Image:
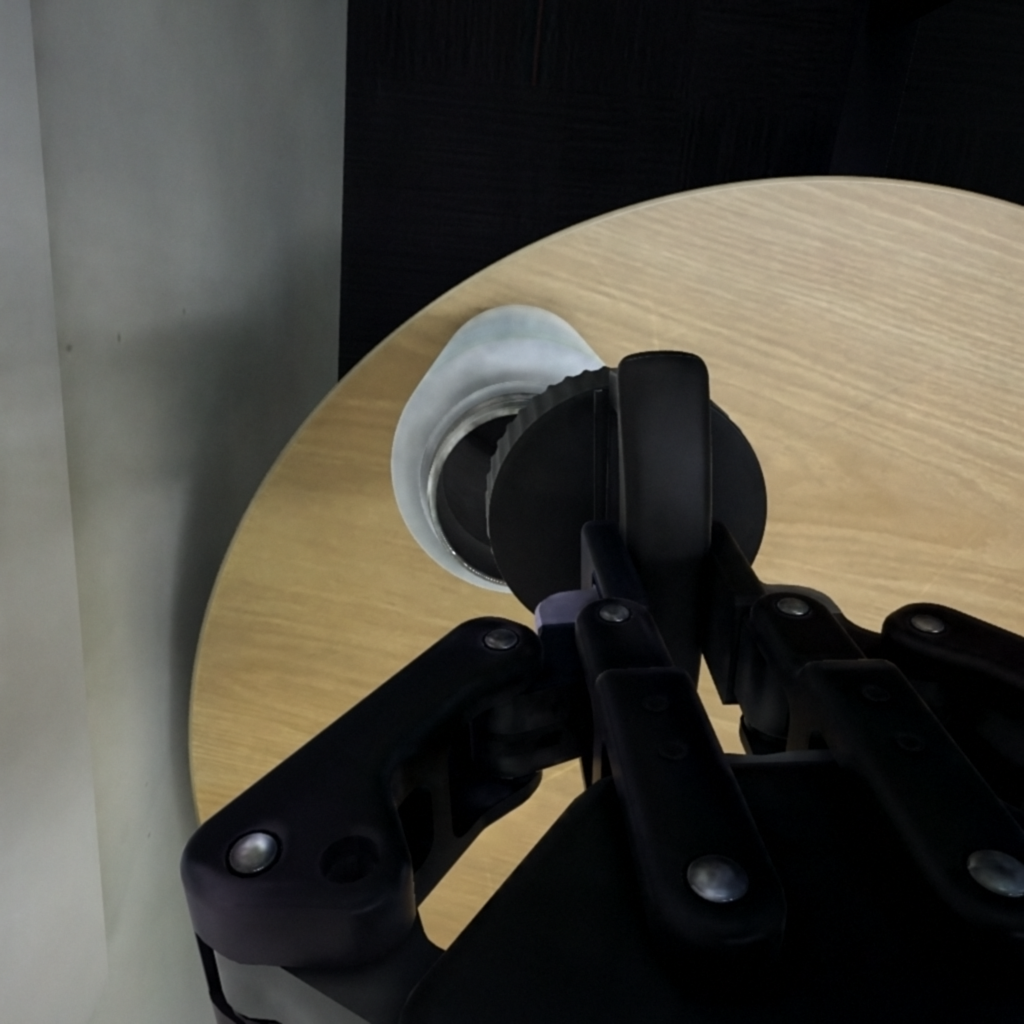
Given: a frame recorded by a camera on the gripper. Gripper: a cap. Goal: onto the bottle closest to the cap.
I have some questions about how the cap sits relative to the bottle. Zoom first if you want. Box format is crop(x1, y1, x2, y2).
crop(270, 290, 900, 920)
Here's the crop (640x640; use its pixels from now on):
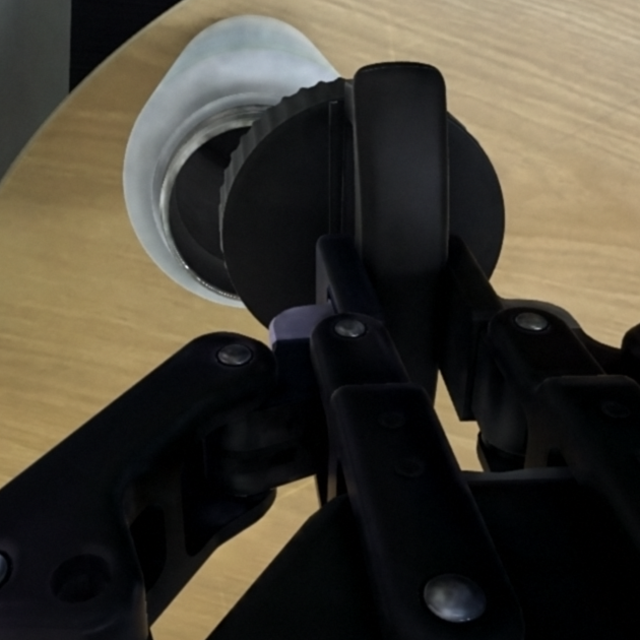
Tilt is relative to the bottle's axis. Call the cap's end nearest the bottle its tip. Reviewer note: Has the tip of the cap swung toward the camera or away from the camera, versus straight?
The tip has swung 4° toward the camera.
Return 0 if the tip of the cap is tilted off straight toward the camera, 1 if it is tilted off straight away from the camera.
0
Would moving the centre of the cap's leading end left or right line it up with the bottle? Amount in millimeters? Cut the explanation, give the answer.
Left, 26.0 mm
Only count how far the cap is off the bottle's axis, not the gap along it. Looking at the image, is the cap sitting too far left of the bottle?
No
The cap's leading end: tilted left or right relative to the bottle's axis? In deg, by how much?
Left, 1°
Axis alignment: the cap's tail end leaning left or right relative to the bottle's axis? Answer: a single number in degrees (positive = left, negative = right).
-1
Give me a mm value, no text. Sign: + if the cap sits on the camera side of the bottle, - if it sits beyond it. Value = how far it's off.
4.8
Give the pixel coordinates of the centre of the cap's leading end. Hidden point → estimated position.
(350, 206)
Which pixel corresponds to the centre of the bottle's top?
(256, 214)
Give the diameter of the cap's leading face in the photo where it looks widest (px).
265 px
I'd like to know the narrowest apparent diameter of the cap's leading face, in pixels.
244 px
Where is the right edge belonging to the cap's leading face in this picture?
(481, 175)
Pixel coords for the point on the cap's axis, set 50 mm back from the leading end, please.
(387, 286)
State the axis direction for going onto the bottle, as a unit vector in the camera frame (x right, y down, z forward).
[0.00, -0.30, 0.95]
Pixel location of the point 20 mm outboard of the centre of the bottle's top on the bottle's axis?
(258, 235)
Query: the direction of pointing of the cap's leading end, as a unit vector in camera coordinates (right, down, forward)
[-0.03, -0.35, 0.94]
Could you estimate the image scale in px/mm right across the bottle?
3.3
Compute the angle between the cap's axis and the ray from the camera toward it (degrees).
21°
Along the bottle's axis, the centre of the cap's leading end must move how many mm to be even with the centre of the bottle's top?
28.7 mm
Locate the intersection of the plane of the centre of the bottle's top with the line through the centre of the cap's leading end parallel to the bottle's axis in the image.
(339, 179)
